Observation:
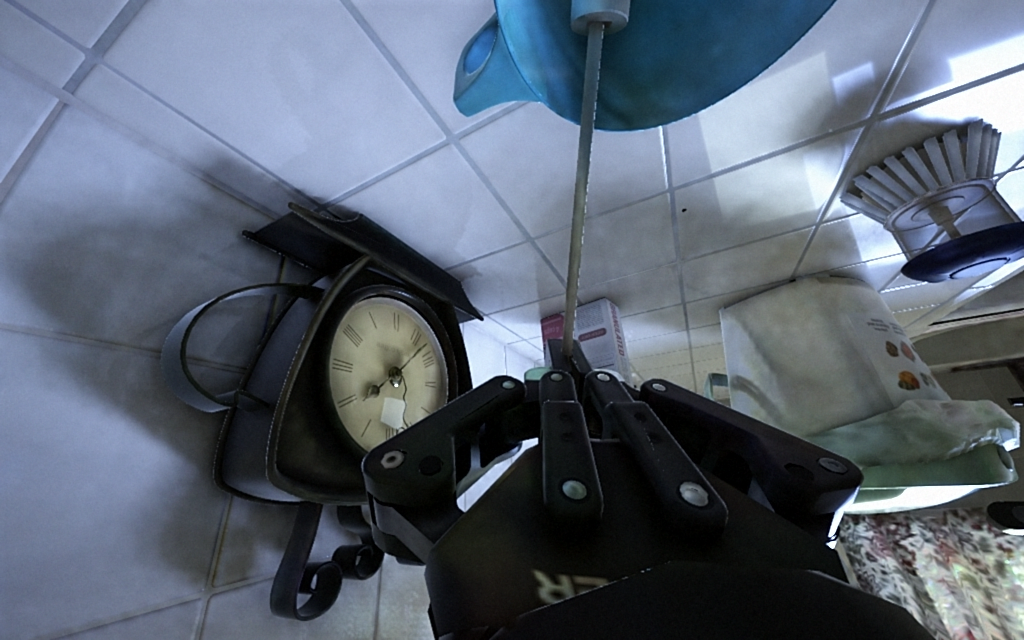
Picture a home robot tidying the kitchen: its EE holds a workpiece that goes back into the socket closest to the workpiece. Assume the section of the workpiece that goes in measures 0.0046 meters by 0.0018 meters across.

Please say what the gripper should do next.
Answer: Roll the workpiece 19 degrees clockwise, as seen from its back end. Shift the workpiece 4 mm away from the viewer. Then slide it straight in.
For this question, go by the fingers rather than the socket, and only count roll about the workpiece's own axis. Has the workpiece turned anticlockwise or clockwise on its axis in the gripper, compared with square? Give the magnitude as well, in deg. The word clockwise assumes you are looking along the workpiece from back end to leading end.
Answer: Hard to tell from this view: somewhere between 0 degrees and 33 degrees anticlockwise. I'd look again from closer, or from another side.
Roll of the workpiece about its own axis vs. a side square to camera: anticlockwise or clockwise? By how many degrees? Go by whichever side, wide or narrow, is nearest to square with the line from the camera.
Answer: Can't tell exactly from this view: probably between 1 degree clockwise and 32 degrees anticlockwise. I'd look again from closer, or from another side.
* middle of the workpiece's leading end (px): (596,23)
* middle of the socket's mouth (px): (598,24)
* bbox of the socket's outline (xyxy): [584, 20, 612, 28]
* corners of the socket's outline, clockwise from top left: (587,20), (612,21), (608,28), (584,27)
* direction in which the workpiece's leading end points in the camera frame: [0.03, -0.94, -0.33]
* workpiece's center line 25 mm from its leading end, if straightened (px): (589,111)
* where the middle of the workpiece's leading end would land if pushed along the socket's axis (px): (597,19)
